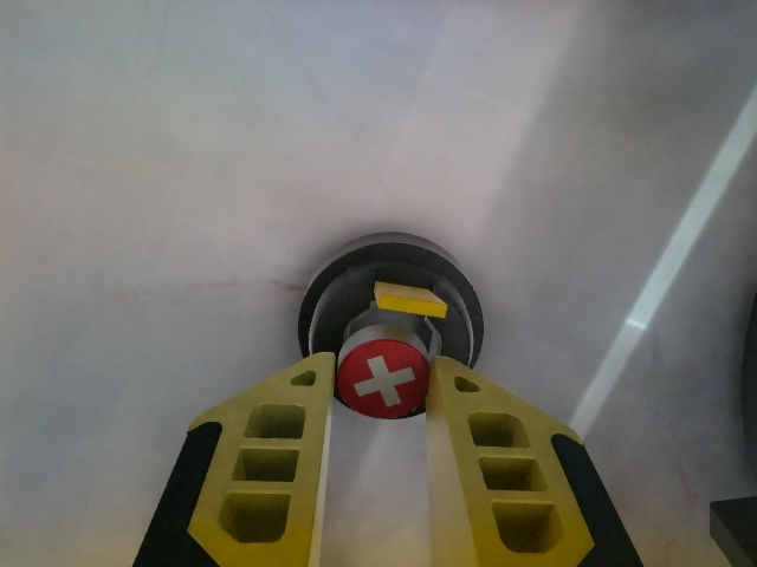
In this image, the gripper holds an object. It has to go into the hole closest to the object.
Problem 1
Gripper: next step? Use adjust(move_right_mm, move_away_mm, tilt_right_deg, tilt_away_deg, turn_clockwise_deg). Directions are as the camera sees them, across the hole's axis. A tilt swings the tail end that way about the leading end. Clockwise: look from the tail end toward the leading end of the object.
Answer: adjust(1.7, 4.2, -1, -8, 0)
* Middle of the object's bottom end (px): (383, 362)
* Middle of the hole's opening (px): (390, 357)
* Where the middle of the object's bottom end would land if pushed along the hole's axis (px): (383, 342)
